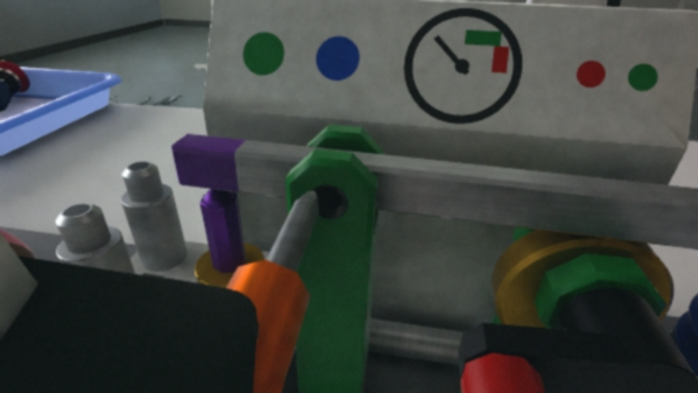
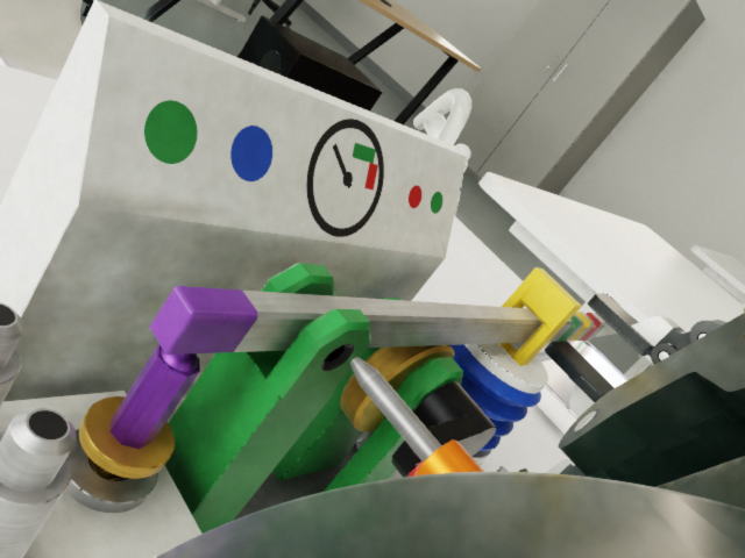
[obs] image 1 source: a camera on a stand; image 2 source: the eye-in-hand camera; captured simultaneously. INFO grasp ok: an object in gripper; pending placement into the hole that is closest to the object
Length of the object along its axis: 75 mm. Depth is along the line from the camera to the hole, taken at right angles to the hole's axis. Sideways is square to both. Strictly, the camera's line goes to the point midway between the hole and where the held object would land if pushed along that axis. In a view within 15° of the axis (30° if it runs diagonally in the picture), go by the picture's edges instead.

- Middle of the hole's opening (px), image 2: [337, 357]
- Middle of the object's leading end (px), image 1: [311, 195]
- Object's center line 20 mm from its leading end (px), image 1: [290, 245]
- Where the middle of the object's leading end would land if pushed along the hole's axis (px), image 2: [341, 344]
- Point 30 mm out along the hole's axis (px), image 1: [296, 280]
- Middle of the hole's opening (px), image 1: [328, 202]

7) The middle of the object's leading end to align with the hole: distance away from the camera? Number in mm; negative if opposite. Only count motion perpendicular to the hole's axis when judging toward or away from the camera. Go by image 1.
3.9
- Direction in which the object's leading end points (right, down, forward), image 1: [0.13, -0.49, 0.86]
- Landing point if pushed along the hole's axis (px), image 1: [317, 183]
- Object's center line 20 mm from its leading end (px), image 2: [402, 417]

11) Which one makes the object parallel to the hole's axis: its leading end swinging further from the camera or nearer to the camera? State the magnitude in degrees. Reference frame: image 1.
1.8° nearer

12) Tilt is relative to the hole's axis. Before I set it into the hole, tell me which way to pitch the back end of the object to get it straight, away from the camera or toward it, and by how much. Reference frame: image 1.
Away from the camera by 1.8°

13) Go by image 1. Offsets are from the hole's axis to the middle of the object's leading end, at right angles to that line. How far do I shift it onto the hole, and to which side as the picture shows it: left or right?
4.6 mm to the right

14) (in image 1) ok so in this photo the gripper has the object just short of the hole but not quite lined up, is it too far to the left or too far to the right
too far to the left
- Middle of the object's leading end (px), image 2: [354, 360]

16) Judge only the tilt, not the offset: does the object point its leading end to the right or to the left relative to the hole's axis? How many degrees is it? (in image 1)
1.6° left

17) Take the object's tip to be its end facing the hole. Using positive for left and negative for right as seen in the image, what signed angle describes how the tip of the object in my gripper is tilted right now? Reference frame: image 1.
1.6°
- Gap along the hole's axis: 6.1 mm
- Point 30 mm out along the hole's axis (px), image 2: [403, 443]
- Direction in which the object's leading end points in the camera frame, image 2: [-0.60, -0.66, 0.45]
